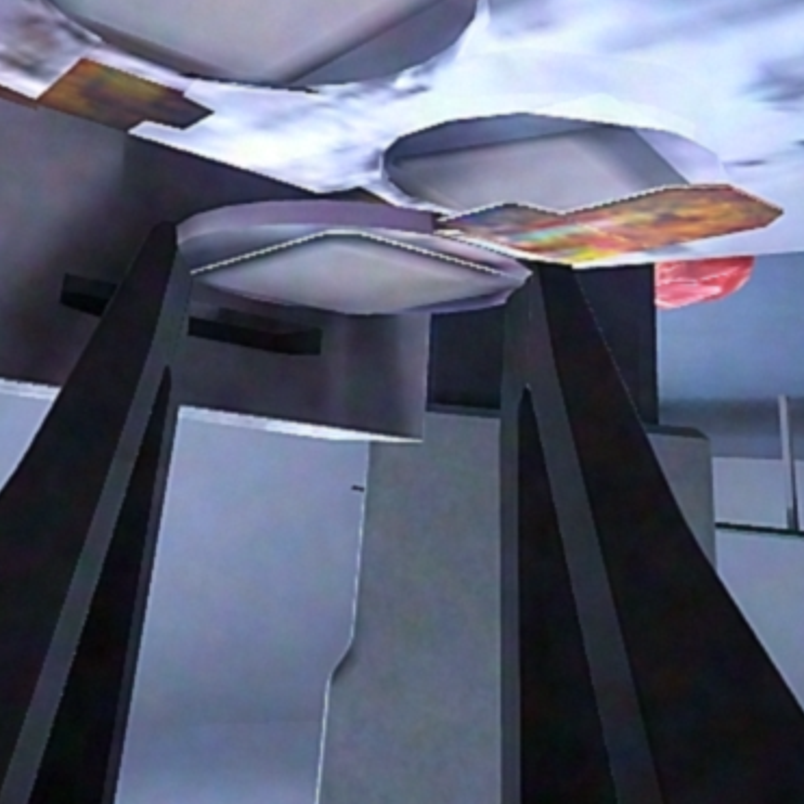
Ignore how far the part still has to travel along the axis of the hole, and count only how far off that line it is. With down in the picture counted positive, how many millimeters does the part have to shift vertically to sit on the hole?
2.6 mm

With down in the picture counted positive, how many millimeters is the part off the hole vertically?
-2.6 mm

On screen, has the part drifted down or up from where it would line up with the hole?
Up

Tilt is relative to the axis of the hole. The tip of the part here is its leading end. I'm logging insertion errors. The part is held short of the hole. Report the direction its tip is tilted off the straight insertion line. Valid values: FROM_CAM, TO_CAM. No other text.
FROM_CAM

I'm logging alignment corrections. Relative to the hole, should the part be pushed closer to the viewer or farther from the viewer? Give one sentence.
It should be pushed closer to the viewer.

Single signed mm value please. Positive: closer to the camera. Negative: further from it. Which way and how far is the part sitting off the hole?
-8.1

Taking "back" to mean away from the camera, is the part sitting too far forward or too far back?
too far back
